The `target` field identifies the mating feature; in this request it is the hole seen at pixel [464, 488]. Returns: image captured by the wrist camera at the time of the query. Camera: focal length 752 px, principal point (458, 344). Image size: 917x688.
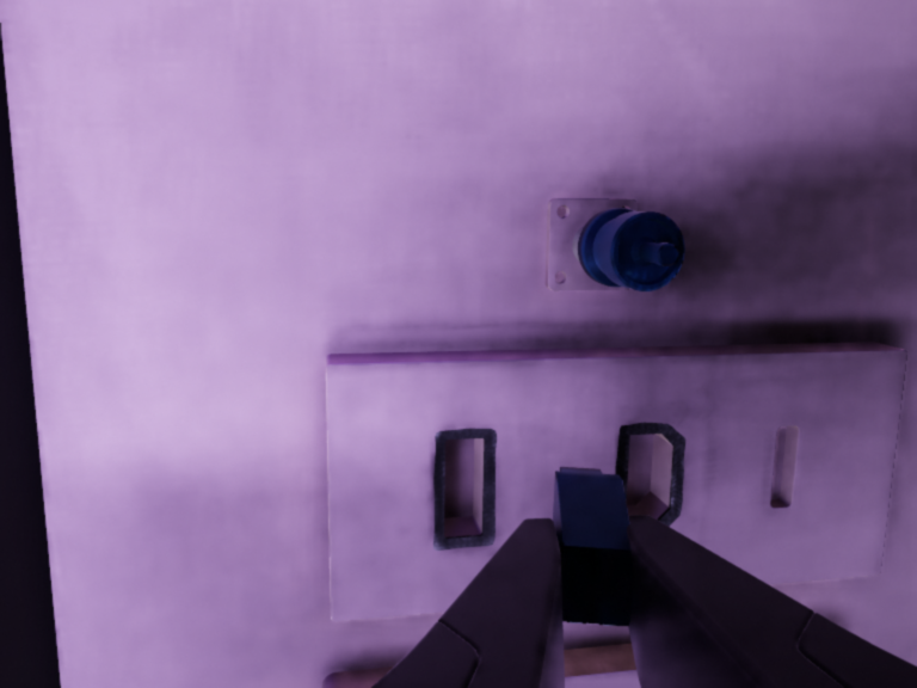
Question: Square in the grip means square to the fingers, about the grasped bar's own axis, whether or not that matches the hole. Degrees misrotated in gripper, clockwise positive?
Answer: +6°

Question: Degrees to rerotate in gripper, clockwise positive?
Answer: -6°

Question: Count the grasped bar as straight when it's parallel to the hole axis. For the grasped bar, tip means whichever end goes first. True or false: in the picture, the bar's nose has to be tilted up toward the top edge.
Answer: True

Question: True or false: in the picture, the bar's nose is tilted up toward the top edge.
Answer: False

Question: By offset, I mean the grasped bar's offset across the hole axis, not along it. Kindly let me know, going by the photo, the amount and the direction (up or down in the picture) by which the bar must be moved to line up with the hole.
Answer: Down, 1.8 mm

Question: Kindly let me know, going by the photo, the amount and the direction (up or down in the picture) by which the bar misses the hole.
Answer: Up, 1.8 mm

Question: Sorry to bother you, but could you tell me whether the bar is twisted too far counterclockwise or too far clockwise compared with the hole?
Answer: Clockwise

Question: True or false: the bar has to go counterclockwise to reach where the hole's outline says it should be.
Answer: True.

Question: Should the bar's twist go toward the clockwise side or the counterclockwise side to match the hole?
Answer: counterclockwise

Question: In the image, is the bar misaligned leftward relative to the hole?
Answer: No

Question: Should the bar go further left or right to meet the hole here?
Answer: left

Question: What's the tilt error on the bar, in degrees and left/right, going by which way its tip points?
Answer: 14° right

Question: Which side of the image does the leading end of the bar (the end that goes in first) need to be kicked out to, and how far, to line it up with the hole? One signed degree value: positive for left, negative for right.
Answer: 14°

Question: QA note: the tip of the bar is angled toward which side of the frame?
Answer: Right
